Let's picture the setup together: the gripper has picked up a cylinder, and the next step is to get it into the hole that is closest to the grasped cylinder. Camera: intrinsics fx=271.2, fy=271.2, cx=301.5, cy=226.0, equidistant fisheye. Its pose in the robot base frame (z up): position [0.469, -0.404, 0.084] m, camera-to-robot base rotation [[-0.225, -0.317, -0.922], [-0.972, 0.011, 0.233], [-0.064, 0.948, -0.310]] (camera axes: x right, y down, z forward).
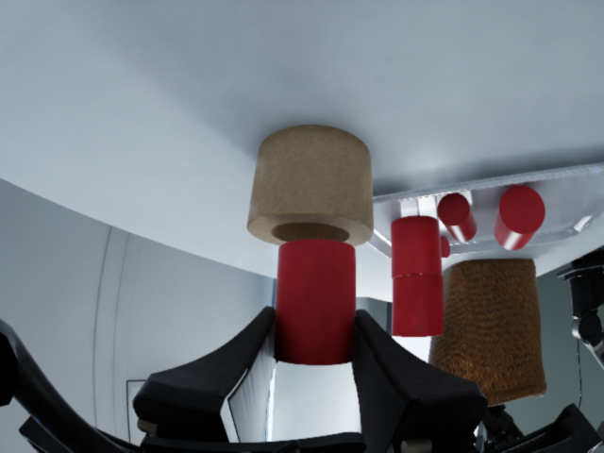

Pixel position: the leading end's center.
(316,249)

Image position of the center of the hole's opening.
(310,235)

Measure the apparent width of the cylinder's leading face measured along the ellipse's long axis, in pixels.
77 px

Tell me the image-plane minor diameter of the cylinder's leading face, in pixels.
20 px

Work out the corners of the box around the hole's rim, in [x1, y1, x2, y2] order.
[270, 222, 349, 245]

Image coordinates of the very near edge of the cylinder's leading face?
(318,238)

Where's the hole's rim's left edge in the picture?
(270,233)

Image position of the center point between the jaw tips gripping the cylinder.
(314,326)

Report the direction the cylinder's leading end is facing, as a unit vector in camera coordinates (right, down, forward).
[0.03, -0.94, 0.33]

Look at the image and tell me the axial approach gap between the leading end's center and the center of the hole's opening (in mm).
10.4 mm

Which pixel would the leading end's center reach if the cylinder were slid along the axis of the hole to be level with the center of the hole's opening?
(318,228)

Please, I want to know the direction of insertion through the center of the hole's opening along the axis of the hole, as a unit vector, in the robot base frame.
[0.00, 0.00, -1.00]

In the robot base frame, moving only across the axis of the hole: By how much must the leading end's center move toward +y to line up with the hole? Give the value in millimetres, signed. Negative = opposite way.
6.2

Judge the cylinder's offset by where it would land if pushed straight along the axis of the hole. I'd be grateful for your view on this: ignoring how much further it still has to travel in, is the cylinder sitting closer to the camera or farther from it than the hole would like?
closer

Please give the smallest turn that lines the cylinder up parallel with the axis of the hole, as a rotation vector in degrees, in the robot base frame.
[-2, -1, 0]

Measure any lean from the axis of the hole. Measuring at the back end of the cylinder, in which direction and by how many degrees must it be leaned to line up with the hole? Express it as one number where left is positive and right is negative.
+2°

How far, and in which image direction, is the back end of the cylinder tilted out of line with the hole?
2° to the right

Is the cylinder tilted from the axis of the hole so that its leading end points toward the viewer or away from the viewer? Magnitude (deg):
Away, 1 degree

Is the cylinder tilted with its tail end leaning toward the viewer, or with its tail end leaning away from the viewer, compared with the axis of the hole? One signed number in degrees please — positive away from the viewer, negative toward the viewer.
-1

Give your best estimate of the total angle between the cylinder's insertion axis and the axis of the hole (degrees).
2 degrees
